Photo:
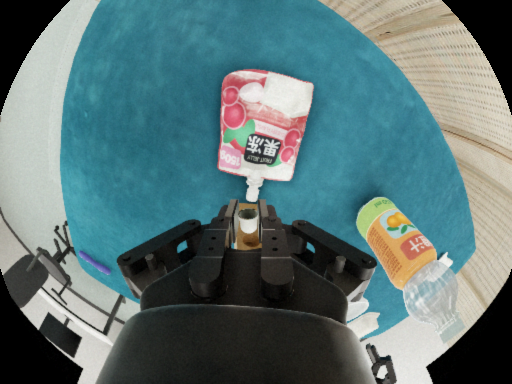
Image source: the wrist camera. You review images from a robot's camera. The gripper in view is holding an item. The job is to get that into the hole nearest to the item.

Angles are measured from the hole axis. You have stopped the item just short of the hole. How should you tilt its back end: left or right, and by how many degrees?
Right, 9°
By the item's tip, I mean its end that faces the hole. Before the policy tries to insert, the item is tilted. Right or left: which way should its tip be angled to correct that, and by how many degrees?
Left, 9 degrees
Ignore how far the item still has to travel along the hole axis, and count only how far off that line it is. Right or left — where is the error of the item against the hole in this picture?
Left
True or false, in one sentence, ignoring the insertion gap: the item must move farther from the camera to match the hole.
False, it must not move farther from the camera.
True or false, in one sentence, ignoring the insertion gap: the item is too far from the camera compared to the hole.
True, it is too far from the camera.
